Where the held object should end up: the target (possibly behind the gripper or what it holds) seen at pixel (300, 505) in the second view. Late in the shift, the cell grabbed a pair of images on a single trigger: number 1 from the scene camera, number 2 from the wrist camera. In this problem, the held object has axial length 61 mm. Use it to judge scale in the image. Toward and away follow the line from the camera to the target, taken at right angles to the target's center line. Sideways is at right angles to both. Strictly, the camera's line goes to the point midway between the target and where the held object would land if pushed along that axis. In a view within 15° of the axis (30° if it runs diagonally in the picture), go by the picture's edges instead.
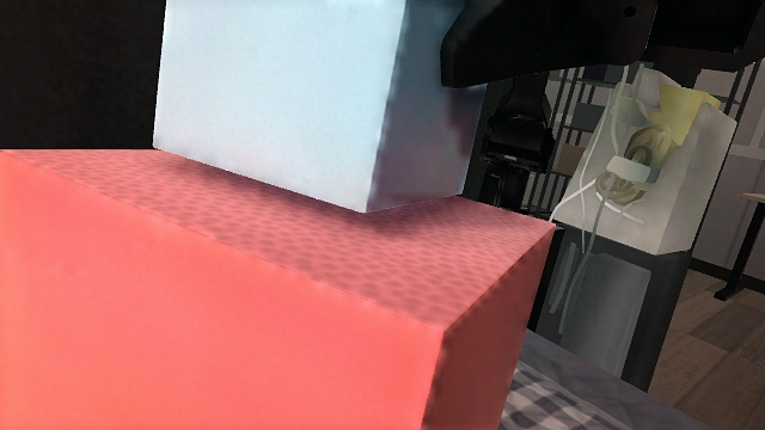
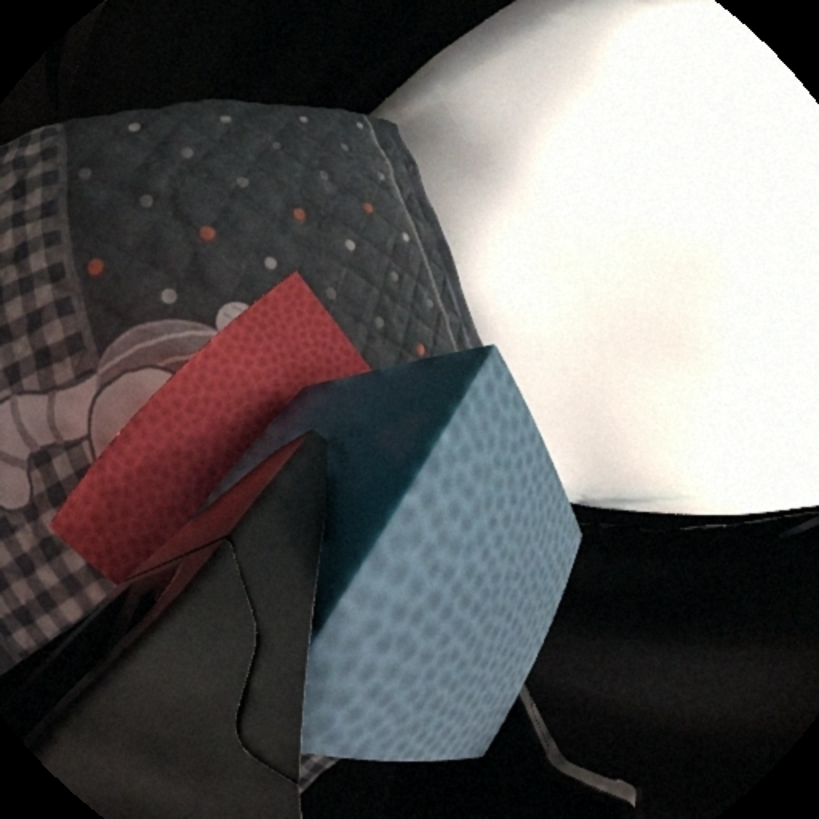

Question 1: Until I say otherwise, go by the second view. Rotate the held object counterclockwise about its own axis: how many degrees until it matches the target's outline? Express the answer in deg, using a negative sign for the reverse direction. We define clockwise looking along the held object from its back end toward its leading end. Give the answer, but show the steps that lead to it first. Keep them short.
Across its leading end, its midline runs from (250, 617) to (365, 455)
Matched to the target, that would run from (251, 617) to (364, 455)
So it's rolled about 0°
So: 0

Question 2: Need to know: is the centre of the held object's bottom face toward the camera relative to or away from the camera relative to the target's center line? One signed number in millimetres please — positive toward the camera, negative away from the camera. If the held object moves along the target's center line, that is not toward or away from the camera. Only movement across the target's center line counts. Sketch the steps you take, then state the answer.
The second view: leading end at (309, 534), target at (300, 505)
The first view: leading end at (323, 173), target at (329, 193)
Let g be the gap along the axis, d the offset away from the second view's camera, and s the offset downward in the second view
s ≈ 6.7 mm
In the second view it looks 4.9 mm out along the axis: 0.47 g + 0.88 d - 0.06 s = 4.9
In the first view it looks 4.8 mm out along the axis: 0.98 g + 0.05 d + 0.2 s = 4.8
Solving: g = 3.3 mm, d = 4.3 mm
So: -4.3

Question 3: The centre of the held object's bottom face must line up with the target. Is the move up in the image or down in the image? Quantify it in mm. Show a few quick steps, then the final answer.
Leading end at (309, 534), target at (300, 505)
Gap along the axis ≈ 3.3 mm
Pushed straight on, it lands at (304, 531)
Its miss has a component of 22.8 px down in the image
Scale that way ≈ 3.4 px/mm
Offset = 22.8 / 3.4 = 6.7 mm
So: 6.7 mm up

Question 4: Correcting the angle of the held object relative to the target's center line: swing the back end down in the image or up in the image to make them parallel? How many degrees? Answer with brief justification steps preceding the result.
Leading end at (309, 534)
50 mm back along its center line: (447, 591)
If it were straight, that would be at (448, 587)
The difference has a component of 4.6 px down in the image
At about 5.45 px/mm, that's 4.6 / 5.45 = 0.8 mm
Its back end leans asin(0.8 / 50) = 1° that way, so its leading end points up in the image
So: 1° up

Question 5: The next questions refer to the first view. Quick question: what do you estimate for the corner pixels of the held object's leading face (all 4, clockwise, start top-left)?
(151, 148), (301, 151), (462, 194), (364, 216)

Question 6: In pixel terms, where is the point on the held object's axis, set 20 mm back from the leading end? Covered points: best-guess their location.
(337, 98)

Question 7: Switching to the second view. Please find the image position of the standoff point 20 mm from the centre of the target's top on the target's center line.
(338, 518)

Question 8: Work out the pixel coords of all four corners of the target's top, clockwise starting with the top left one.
(297, 268), (455, 477), (328, 694), (45, 528)

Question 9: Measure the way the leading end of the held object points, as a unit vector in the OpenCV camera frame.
[-0.70, 0.06, 0.71]

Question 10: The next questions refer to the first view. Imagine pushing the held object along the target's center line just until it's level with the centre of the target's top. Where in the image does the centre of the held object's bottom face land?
(321, 185)
